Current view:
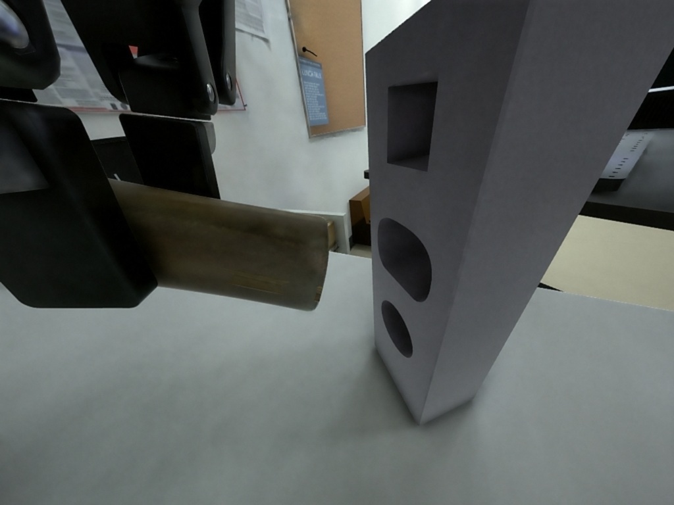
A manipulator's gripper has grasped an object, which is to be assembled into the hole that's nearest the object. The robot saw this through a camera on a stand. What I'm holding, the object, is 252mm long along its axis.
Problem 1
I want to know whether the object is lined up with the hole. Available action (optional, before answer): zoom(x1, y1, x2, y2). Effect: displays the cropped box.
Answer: zoom(120, 95, 530, 505)
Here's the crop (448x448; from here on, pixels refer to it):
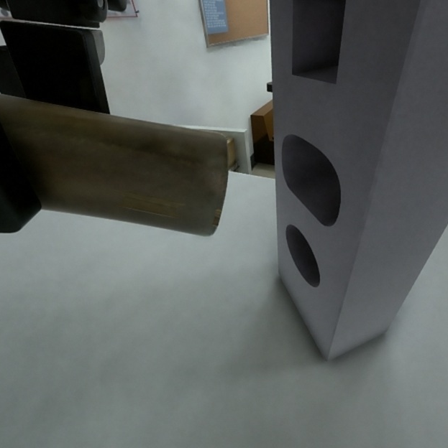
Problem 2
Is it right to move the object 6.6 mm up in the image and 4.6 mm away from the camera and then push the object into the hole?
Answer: No. That move goes the wrong way. Tilt the object's tail end 24.6° down in the image, pivoting on its leading end. Move the object 6.6 mm down in the image and 4.6 mm away from the camera. Then push it straight in.
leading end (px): [221, 182]
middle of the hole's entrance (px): [305, 178]
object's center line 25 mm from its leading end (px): [136, 168]
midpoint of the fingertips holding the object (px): [46, 174]
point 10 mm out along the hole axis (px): [279, 185]
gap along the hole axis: 29.9 mm
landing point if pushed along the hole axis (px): [305, 158]
